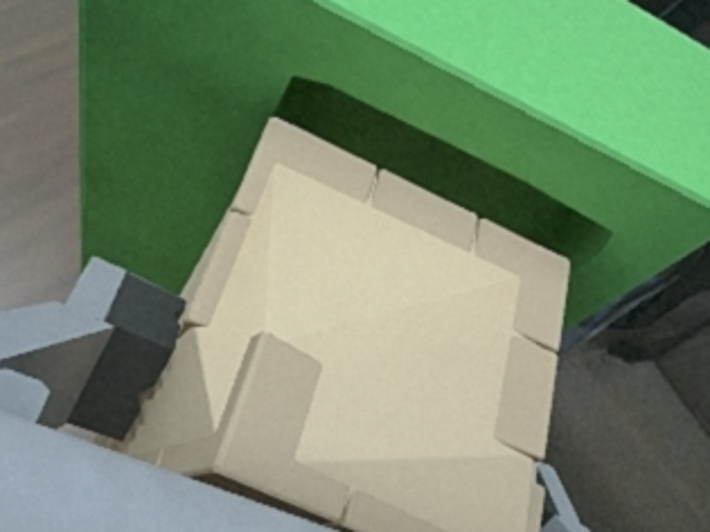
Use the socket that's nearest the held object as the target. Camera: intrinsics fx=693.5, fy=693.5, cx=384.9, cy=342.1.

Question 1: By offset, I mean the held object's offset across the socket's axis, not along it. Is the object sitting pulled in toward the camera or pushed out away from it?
Pushed out away from the camera, 4 mm.
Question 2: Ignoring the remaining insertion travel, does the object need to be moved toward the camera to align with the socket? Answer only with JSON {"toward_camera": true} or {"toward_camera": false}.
{"toward_camera": true}
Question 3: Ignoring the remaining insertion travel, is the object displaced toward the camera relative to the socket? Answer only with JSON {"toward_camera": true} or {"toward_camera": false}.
{"toward_camera": false}
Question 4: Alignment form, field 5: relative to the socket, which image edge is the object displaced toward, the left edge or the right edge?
Left edge
